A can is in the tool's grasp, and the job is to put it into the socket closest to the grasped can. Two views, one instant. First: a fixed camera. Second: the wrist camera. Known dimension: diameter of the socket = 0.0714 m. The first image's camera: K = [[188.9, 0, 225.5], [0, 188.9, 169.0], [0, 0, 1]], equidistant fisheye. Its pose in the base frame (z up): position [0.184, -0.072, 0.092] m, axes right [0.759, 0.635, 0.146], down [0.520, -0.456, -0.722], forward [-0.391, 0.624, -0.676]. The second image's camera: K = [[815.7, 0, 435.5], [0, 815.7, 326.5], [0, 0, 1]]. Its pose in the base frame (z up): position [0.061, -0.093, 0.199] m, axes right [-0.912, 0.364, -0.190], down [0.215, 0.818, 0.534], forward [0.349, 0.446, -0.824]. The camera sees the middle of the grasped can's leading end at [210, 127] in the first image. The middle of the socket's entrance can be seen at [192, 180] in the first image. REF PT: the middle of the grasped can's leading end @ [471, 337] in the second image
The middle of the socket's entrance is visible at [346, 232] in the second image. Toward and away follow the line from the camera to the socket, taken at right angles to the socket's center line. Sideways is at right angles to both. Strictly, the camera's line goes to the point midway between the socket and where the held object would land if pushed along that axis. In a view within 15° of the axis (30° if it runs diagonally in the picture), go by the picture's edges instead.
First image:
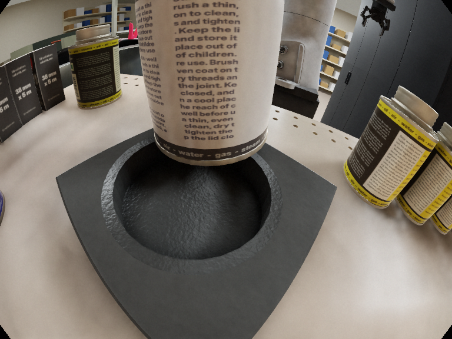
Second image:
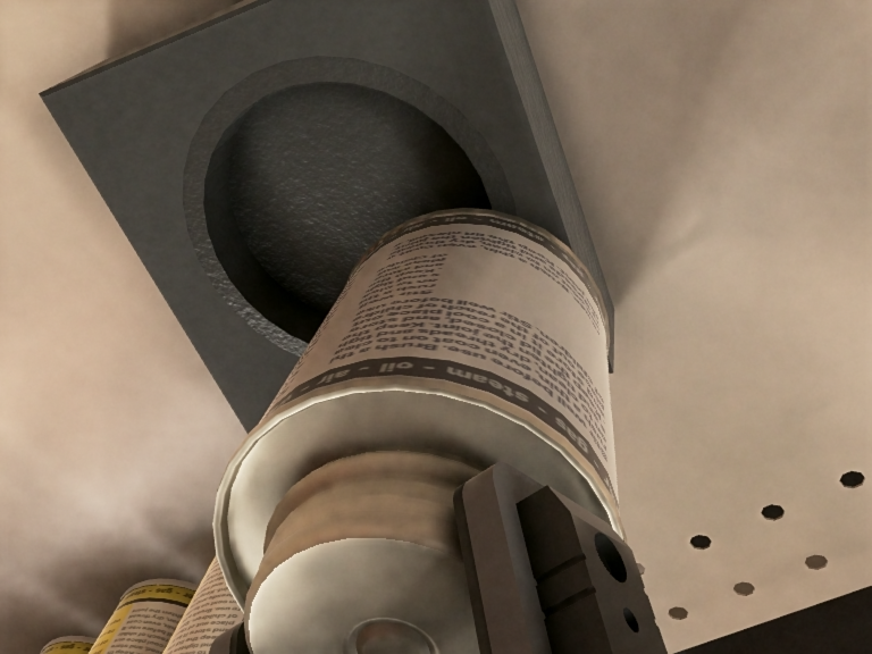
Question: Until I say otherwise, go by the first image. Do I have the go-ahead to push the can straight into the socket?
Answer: No. Swing the can's back end 7° right, pivoting on its leading end. Shift the can 6.9 mm left and 38.2 mm closer to the camera. Then guide it straight in.
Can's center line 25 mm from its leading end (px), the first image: [209, 87]
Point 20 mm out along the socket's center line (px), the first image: [193, 143]
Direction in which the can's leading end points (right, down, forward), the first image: [-0.03, 0.71, 0.70]
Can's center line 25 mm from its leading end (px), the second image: [458, 389]
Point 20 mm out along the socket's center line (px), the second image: [320, 272]
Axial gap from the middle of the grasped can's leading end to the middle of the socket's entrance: 4.7 mm
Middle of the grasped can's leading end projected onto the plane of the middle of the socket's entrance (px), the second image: [474, 326]
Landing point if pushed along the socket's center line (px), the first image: [209, 134]
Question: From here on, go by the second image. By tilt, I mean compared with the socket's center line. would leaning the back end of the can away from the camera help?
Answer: yes
